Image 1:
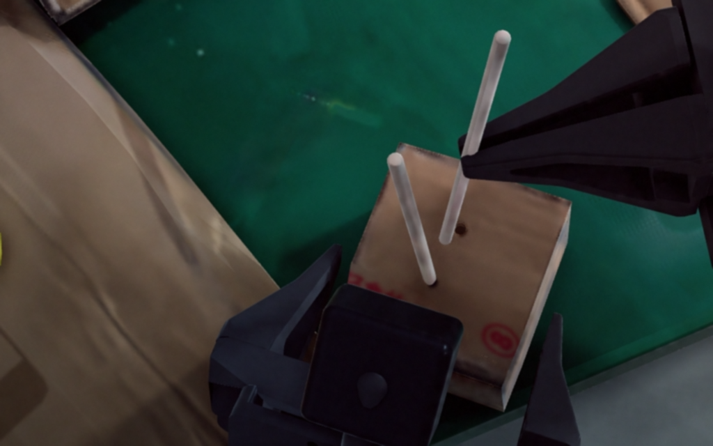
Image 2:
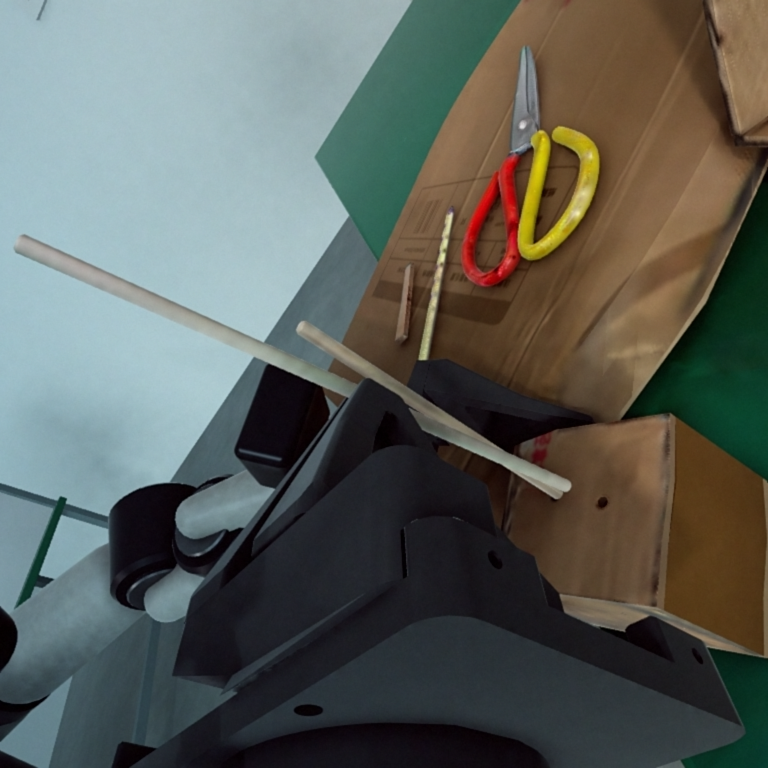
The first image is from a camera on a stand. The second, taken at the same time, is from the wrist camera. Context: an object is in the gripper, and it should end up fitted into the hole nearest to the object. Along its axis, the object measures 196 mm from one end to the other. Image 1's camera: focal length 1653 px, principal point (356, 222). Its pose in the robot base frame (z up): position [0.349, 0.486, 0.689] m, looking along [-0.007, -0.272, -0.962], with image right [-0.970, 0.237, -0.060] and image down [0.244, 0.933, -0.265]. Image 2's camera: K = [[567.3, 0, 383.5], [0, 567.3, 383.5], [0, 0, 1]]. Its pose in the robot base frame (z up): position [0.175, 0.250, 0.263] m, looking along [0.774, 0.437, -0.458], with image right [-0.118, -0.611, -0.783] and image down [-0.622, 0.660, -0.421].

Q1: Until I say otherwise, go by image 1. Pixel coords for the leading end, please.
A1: (445, 239)

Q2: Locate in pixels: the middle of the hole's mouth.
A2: (460, 229)

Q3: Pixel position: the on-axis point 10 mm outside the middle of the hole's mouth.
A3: (460, 222)

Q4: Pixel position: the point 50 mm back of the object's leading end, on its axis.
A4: (456, 200)

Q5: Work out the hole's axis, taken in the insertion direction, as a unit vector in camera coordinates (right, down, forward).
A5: [0.06, 0.27, 0.96]

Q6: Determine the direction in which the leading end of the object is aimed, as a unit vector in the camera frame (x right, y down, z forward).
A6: [-0.03, 0.28, 0.96]

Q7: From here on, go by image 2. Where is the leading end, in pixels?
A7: (567, 486)

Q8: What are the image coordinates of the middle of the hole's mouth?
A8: (602, 502)

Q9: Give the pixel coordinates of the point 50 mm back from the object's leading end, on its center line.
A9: (480, 447)

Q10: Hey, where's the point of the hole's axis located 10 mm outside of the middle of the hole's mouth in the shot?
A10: (586, 493)

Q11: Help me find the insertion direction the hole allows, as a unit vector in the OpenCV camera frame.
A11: [0.78, 0.42, 0.46]

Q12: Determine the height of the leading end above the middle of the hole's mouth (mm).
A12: 11.2 mm

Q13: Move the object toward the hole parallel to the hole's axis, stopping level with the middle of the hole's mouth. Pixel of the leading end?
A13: (584, 495)

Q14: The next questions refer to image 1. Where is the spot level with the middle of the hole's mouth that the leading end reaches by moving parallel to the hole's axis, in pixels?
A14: (445, 246)

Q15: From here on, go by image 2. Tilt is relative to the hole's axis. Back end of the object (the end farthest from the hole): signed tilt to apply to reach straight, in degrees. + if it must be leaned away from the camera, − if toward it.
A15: 4°

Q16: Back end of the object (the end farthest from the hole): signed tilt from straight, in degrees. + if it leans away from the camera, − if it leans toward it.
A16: -4°

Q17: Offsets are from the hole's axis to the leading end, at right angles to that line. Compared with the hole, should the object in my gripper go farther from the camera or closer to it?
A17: It should go closer to the camera.

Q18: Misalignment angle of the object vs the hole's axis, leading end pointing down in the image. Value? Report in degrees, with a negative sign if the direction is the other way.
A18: -3

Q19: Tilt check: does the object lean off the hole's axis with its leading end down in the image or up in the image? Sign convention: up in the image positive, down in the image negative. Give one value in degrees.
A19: 3
